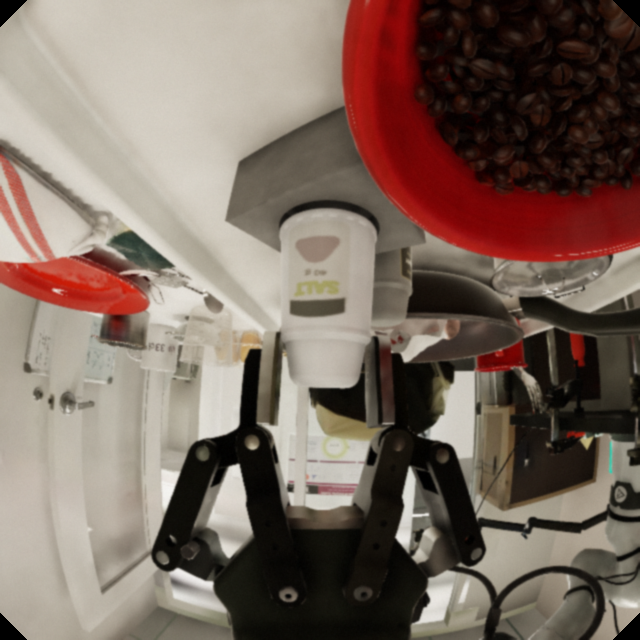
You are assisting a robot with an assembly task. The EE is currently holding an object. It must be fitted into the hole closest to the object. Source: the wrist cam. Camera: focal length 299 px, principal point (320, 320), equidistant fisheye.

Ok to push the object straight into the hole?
Yes. It's lined up and straight, so slide it straight in.
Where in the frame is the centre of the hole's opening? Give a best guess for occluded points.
(329, 230)
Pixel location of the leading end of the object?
(328, 234)
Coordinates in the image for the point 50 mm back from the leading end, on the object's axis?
(325, 338)
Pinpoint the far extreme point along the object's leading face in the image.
(327, 255)
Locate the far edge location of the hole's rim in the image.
(328, 252)
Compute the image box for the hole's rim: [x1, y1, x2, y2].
[279, 200, 379, 252]
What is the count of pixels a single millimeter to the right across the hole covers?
2.1
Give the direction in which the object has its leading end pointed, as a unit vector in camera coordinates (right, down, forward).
[0.03, -0.97, 0.23]
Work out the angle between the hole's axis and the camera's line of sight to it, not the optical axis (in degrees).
58 degrees
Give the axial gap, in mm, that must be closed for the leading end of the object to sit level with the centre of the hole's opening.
2.7 mm
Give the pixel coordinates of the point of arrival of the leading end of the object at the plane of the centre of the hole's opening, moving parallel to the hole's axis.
(328, 229)
